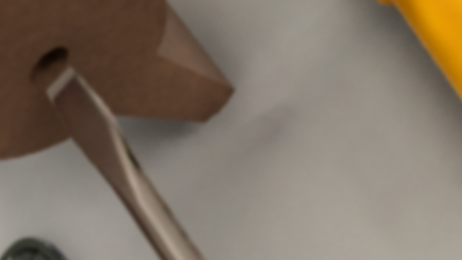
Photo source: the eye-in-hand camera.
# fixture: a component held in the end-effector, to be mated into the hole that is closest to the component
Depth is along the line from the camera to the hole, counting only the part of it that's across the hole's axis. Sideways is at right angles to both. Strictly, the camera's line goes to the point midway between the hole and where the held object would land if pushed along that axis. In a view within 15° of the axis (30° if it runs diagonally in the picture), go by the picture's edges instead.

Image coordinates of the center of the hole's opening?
[48, 65]
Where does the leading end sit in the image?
[59, 79]
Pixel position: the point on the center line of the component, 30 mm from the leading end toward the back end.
[159, 225]
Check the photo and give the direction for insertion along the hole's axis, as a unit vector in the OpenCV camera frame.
[-0.45, -0.70, 0.55]
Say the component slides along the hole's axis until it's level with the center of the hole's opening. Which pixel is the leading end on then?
[48, 63]
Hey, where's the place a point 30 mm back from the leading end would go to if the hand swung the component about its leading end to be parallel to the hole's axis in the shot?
[155, 222]
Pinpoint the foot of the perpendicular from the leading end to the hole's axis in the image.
[59, 81]
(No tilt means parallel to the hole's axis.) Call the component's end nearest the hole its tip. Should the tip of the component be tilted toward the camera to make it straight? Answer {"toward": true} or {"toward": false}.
{"toward": false}
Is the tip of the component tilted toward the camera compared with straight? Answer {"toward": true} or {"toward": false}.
{"toward": true}
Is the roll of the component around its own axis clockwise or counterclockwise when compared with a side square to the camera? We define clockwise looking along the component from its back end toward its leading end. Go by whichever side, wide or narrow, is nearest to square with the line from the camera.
Counterclockwise
